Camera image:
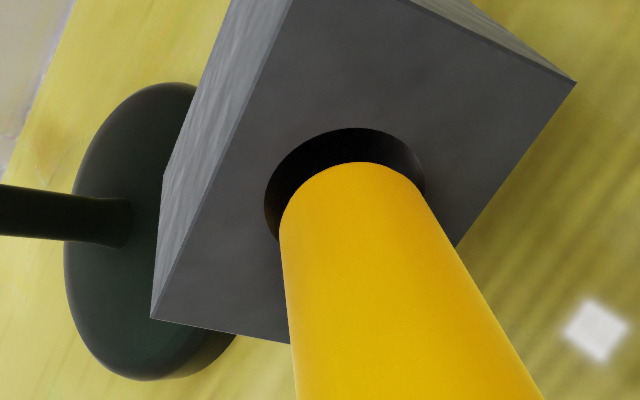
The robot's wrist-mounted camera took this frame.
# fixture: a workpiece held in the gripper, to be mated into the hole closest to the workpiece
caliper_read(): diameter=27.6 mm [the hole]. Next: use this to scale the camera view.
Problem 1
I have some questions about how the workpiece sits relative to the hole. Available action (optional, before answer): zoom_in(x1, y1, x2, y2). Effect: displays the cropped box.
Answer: zoom_in(200, 20, 580, 400)
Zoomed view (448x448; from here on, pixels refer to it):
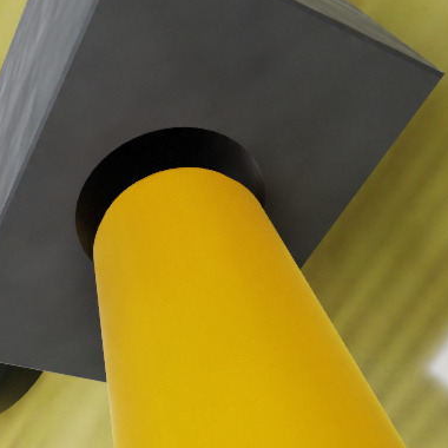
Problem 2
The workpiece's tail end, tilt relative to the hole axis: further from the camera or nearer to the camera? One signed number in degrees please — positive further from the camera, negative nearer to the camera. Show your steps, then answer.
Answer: Leading end at [177, 234]
20 mm back along its center line: [210, 333]
If it were straight, that would be at [213, 334]
The difference has a component of 2.4 px nearer to the camera
At about 5.72 px/mm, that's 2.4 / 5.72 = 0.4 mm
Its tail end leans asin(0.4 / 20) = 1° that way, so its leading end points further from the camera
So: -1
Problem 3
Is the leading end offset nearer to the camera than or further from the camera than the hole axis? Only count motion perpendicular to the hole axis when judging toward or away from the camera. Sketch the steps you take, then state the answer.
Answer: Leading end at [177, 234], hole at [172, 213]
Gap along the axis ≈ 1.7 mm
Pushed straight in, it lands at [174, 226]
Its miss has a component of 13.7 px further from the camera
Scale that way ≈ 5.47 px/mm
Offset = 13.7 / 5.47 = 2.5 mm
So: further
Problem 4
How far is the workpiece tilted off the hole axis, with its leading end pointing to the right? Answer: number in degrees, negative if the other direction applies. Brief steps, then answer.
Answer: Leading end at [177, 234]
20 mm back along its center line: [210, 333]
If it were straight, that would be at [213, 334]
The difference has a component of 2.3 px to the left
At about 8.44 px/mm, that's 2.3 / 8.44 = 0.3 mm
Its tail end leans asin(0.3 / 20) = 1° that way, so its leading end points to the right
So: +1
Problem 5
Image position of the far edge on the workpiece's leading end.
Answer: [197, 290]
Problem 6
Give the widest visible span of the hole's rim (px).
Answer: 194 px
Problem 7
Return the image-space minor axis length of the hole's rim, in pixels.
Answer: 154 px
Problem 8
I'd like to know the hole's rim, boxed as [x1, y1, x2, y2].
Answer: [75, 127, 264, 286]
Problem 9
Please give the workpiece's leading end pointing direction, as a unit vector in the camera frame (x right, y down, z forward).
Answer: [-0.15, -0.56, 0.81]
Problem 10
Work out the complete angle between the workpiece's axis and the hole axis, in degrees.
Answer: 1°
